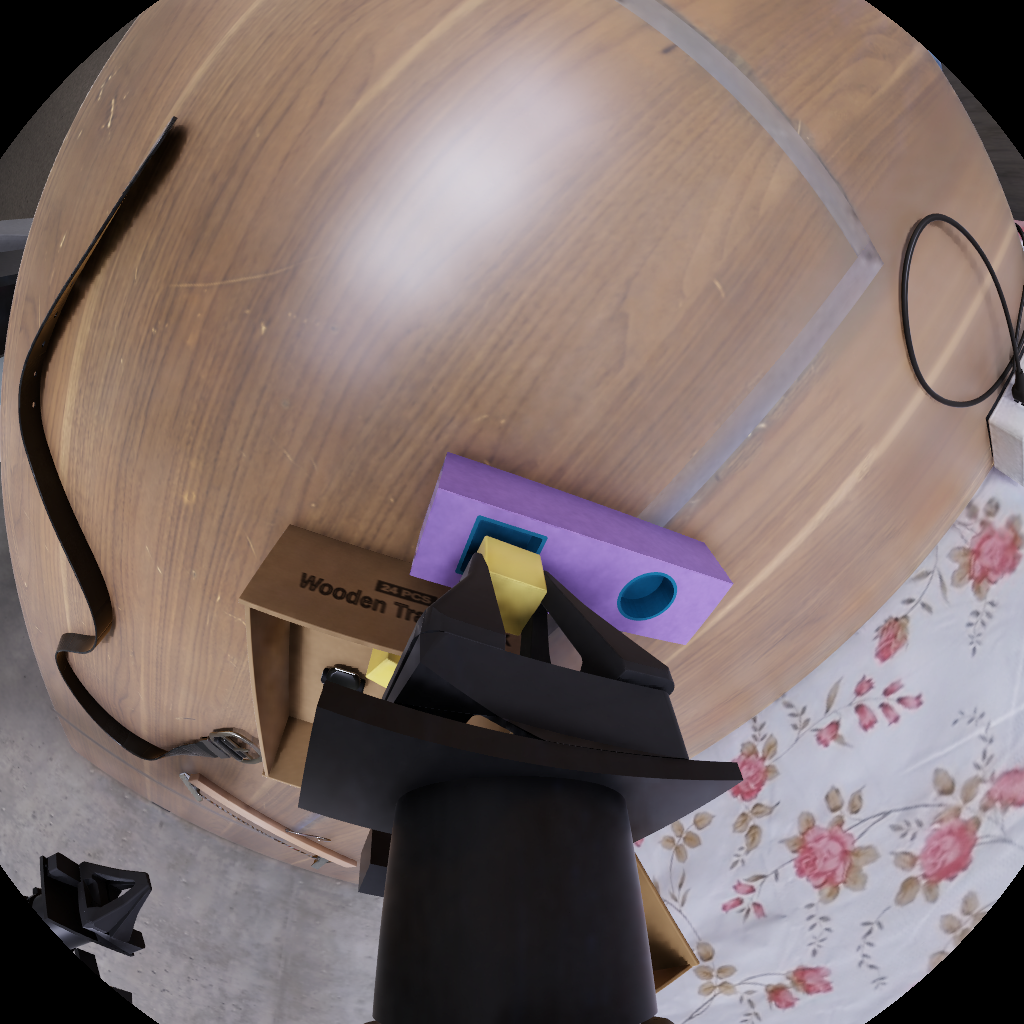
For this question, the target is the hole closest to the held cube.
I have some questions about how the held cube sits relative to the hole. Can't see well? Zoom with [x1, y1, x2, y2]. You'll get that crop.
[450, 490, 620, 660]
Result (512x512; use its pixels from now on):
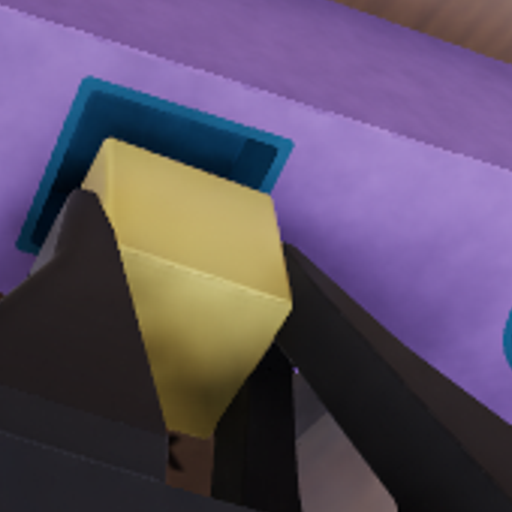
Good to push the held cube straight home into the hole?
No. Twist the held cube 4 degrees counterclockwise, as seen from its rear end. Move the held cube 4.0 mm towards the camera. Then push it straight in.
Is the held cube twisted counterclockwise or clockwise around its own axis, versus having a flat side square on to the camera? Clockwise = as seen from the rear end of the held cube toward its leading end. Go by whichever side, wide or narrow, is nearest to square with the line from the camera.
Clockwise
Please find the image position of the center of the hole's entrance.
(151, 197)
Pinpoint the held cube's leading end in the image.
(153, 234)
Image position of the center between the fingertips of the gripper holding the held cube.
(167, 250)
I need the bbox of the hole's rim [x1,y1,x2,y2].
[28, 88, 280, 294]
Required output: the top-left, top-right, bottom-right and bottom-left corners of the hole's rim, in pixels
(92, 88), (280, 147), (205, 294), (28, 243)
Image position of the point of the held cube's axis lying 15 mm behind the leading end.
(157, 299)
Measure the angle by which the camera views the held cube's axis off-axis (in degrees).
36
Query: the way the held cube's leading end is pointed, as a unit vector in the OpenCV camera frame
[-0.06, -0.47, 0.88]
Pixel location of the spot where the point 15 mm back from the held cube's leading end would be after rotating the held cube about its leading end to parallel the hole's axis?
(156, 300)
